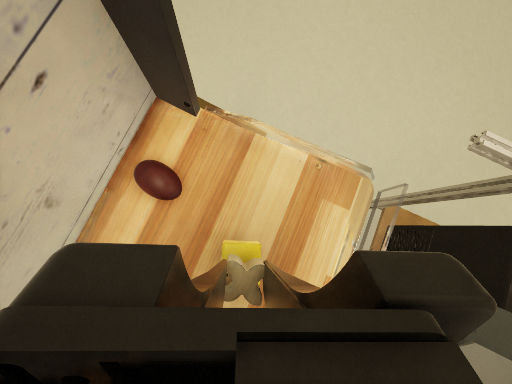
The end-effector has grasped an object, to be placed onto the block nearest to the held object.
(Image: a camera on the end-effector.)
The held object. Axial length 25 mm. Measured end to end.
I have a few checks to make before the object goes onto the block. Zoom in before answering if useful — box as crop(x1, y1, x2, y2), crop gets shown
crop(200, 210, 320, 330)
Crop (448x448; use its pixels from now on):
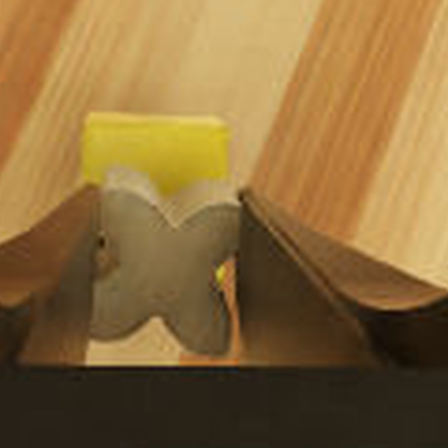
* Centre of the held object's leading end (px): (159, 237)
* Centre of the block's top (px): (154, 202)
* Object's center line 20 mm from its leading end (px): (163, 264)
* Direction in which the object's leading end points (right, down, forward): [-0.09, 0.12, 0.99]
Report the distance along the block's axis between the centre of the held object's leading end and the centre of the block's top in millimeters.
Can't tell exactly from nearly end-on: roughly 0 to 18 mm. A side view would settle it.
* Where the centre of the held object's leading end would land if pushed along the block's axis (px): (158, 233)
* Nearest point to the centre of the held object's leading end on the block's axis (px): (154, 204)
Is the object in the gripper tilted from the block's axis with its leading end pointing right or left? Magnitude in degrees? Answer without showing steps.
Right, 1°
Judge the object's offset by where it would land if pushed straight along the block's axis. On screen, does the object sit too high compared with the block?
No
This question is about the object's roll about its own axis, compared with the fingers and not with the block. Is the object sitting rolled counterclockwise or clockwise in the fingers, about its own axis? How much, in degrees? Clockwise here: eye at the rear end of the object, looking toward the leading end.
Clockwise, 7°
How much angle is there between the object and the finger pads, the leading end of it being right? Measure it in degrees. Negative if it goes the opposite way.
-1
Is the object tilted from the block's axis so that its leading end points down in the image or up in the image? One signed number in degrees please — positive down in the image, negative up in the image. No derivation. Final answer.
-1
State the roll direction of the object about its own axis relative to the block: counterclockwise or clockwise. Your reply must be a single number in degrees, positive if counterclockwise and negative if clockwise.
-7
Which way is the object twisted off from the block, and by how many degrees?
Clockwise, 7°
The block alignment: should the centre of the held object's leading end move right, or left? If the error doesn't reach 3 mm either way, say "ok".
ok
